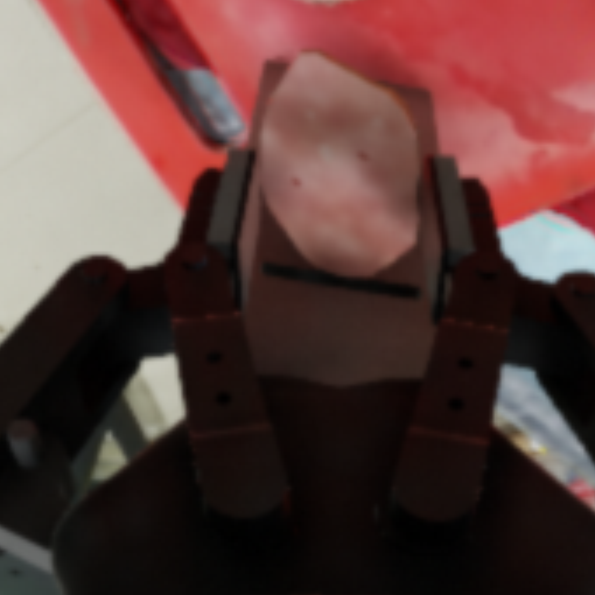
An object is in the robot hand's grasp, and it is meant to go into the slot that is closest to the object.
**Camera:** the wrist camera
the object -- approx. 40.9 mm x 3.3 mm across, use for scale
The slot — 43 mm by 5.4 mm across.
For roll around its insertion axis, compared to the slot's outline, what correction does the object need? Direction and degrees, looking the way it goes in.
Counterclockwise 18.5°
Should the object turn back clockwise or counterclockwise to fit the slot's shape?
counterclockwise
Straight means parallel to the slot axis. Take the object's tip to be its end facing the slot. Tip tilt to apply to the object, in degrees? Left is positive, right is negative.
+12.8°
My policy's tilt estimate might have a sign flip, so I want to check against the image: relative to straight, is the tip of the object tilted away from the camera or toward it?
The tip is tilted away from the camera.
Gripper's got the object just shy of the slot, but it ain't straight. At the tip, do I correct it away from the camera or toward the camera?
Toward
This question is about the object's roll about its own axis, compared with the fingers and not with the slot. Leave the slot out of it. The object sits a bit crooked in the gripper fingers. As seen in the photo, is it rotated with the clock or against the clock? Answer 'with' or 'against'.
with
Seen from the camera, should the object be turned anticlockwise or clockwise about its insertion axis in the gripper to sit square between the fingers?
Anticlockwise
